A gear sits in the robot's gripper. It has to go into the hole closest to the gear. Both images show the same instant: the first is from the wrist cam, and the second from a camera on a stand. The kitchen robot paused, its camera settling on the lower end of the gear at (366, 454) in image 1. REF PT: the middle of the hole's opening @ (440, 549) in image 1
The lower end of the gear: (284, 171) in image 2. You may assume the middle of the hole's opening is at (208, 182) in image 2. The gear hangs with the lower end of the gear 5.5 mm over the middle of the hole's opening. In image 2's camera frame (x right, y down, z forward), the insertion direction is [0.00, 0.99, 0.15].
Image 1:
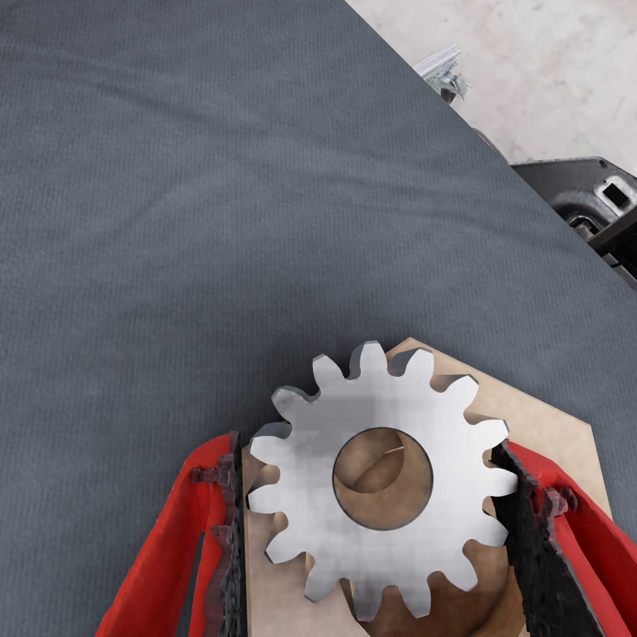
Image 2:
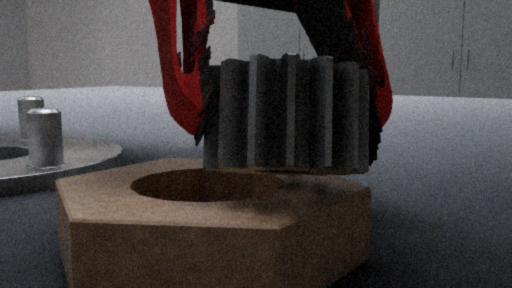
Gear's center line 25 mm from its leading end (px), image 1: (382, 477)
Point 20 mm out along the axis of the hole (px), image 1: (478, 557)
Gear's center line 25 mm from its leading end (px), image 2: (286, 76)
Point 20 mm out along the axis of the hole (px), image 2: (207, 111)
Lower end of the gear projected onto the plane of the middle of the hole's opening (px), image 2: (284, 192)
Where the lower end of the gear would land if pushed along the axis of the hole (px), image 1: (361, 457)
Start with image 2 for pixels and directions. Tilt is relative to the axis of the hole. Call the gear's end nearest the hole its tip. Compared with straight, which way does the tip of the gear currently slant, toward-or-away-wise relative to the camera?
Toward the camera
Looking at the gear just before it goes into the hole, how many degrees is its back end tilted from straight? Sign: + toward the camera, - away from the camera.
-14°
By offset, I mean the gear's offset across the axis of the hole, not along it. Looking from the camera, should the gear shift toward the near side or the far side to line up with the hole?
Far side
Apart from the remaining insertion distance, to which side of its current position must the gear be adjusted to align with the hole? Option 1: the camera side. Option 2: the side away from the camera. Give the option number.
2
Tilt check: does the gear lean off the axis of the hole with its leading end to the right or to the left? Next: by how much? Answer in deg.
Left, 2°
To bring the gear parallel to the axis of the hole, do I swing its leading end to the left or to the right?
Right
